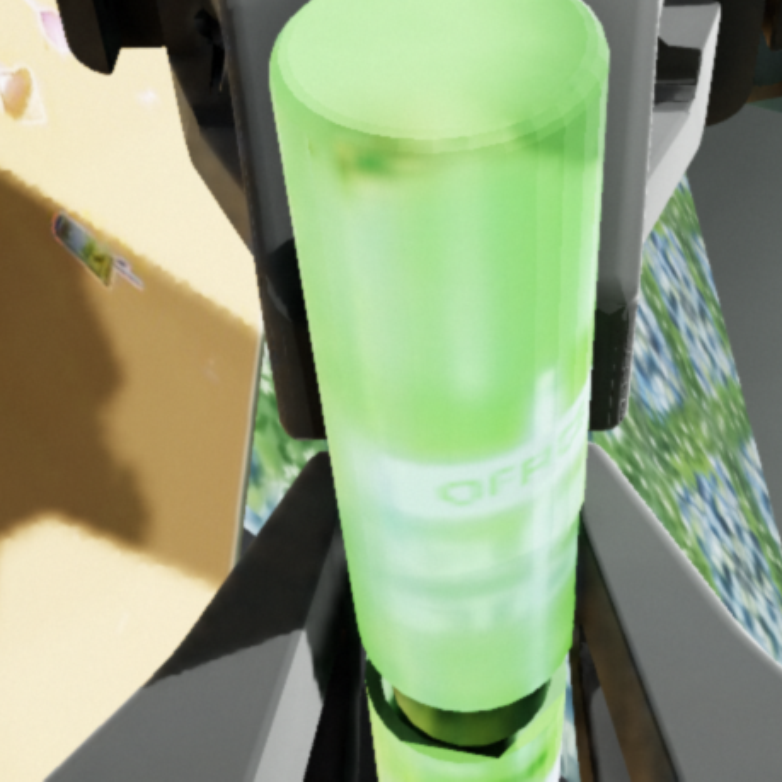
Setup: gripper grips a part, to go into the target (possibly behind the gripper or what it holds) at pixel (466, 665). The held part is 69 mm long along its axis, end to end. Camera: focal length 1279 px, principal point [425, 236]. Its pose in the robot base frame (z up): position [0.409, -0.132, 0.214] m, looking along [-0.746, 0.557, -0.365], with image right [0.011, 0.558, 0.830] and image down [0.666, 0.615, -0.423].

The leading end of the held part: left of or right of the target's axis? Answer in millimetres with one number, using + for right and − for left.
0.4
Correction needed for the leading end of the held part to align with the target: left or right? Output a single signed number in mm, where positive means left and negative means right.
0.4
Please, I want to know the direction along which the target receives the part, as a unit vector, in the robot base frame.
[0.00, 0.85, -0.53]
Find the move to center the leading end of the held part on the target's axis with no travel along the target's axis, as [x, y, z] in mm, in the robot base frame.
[-1.8, -0.2, -0.3]
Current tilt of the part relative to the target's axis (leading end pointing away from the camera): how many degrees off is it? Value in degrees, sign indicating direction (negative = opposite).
1
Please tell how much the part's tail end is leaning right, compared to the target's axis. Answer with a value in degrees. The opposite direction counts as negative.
-1
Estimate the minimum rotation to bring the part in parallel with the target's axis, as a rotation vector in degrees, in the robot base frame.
[-1, -1, -1]
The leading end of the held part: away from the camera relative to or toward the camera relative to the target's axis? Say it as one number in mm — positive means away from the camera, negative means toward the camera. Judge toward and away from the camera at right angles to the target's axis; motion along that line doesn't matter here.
-1.8
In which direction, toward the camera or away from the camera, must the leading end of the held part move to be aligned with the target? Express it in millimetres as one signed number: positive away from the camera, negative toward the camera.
1.8
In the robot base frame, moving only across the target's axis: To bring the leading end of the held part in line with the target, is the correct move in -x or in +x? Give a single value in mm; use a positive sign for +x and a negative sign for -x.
-1.8
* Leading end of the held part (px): [470, 667]
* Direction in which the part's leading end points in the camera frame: [0.05, 0.73, 0.68]
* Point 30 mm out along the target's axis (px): [460, 465]
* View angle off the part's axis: 29°
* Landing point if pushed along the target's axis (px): [470, 683]
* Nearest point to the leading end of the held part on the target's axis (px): [465, 650]
